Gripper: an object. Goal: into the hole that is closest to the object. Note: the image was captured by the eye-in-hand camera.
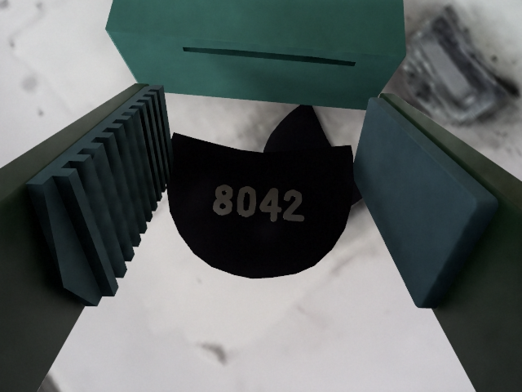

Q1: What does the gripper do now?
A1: Move the object 2 mm to the near side. Then guide it straight in.
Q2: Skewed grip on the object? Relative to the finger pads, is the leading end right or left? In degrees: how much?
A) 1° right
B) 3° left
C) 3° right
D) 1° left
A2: C
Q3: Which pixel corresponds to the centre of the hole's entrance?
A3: [269, 55]
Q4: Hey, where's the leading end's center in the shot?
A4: [262, 138]
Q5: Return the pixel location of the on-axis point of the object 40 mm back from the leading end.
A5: [250, 278]
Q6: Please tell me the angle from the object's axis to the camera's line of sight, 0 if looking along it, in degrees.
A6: 63°
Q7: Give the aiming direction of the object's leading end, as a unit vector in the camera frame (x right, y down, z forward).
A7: [0.08, -0.96, 0.28]
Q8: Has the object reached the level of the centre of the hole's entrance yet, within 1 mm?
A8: no
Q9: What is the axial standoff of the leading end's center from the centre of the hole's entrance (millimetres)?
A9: 27 mm
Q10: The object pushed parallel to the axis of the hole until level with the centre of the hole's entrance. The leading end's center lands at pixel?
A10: [269, 60]
